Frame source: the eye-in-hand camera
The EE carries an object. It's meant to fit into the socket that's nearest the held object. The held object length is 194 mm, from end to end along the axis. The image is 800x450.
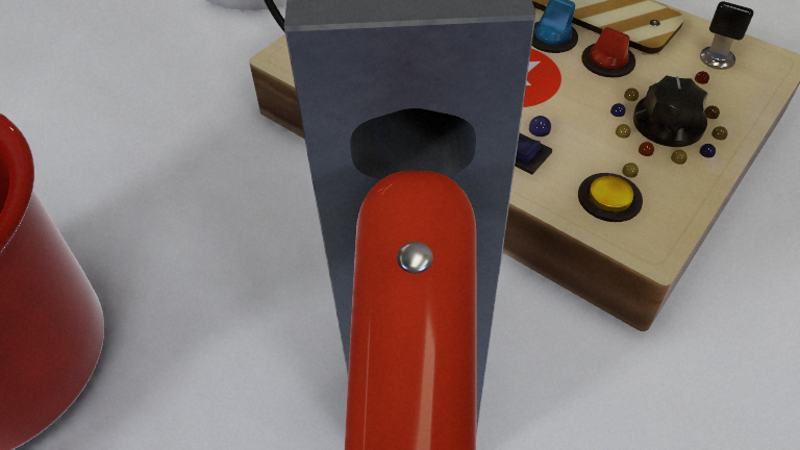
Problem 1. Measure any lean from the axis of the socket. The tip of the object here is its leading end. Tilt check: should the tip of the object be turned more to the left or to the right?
left
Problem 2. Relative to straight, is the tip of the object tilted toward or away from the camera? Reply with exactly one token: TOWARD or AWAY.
TOWARD
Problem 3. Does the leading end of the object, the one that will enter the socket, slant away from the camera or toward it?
toward
